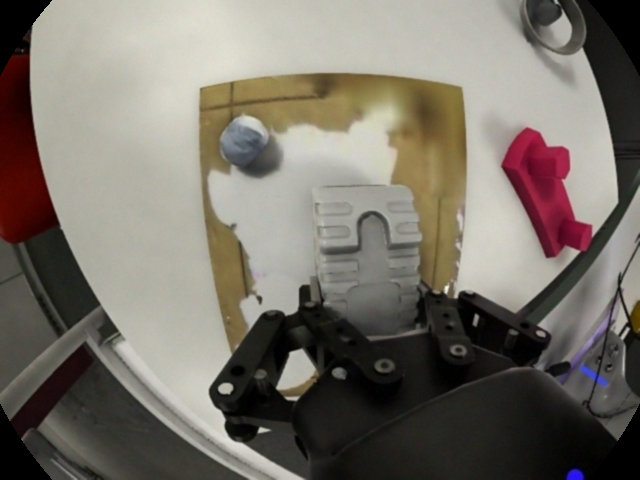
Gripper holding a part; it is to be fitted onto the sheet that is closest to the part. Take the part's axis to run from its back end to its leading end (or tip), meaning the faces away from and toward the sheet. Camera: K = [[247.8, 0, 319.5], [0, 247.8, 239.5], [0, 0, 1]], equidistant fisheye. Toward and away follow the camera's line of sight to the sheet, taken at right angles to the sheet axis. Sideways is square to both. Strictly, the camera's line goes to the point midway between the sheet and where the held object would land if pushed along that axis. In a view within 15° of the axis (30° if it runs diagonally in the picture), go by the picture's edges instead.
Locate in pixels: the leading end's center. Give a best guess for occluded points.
[353, 281]
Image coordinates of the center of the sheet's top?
[345, 265]
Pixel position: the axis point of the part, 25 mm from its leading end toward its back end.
[360, 296]
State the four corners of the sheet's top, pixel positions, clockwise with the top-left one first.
[198, 83], [462, 86], [434, 378], [244, 396]
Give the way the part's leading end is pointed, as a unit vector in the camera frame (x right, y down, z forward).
[-0.06, -0.24, 0.97]
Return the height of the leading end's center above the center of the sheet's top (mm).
10.0
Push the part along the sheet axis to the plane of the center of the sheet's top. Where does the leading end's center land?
[351, 276]
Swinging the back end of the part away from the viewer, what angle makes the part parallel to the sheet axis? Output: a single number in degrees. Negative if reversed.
0
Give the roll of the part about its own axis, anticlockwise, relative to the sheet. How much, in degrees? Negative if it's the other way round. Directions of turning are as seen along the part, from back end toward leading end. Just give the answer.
1
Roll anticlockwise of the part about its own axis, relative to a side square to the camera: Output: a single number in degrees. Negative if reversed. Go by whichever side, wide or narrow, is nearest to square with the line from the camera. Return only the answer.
-23
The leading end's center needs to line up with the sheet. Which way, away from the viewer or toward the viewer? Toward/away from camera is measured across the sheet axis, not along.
toward
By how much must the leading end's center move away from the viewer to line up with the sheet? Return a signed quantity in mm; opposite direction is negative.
-10.5
